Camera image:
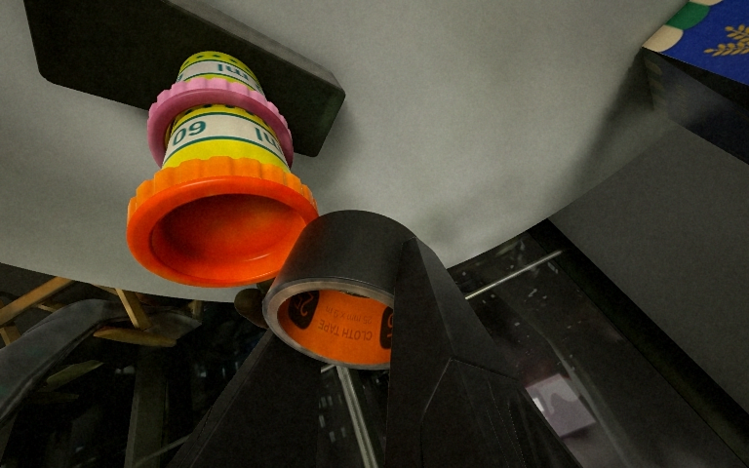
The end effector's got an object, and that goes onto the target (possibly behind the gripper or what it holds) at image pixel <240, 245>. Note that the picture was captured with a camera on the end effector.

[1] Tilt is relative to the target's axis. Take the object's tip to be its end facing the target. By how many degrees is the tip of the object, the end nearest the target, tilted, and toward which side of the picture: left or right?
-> 30.0° to the right
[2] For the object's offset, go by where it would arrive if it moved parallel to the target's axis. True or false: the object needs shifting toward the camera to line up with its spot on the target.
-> True
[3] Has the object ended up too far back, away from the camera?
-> Yes
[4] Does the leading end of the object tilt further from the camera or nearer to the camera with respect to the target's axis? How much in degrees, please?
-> further, 12.9°
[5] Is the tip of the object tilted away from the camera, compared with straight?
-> Yes
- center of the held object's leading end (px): (361, 264)
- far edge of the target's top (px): (262, 283)
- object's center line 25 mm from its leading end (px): (344, 332)
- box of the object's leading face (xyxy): [296, 208, 429, 304]
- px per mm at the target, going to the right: 3.7
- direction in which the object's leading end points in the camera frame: [0.14, -0.65, 0.75]
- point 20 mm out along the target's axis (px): (246, 306)
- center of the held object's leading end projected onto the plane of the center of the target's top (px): (350, 237)
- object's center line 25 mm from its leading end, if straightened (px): (390, 335)
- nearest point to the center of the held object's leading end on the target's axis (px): (243, 281)
